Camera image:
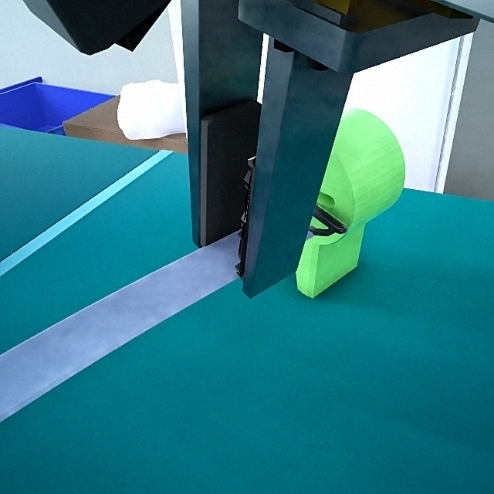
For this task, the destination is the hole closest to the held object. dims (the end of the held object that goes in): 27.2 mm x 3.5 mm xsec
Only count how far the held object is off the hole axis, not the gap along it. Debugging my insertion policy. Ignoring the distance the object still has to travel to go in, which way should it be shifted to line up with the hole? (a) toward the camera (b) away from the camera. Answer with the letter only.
b
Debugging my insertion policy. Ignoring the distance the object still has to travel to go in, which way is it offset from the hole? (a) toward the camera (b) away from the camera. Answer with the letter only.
a
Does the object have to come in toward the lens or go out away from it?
out
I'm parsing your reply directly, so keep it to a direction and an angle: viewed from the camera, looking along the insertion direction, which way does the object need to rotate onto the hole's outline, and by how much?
counterclockwise 13°
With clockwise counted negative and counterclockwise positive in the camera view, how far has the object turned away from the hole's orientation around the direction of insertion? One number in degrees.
-13°
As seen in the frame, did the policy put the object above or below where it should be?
Below
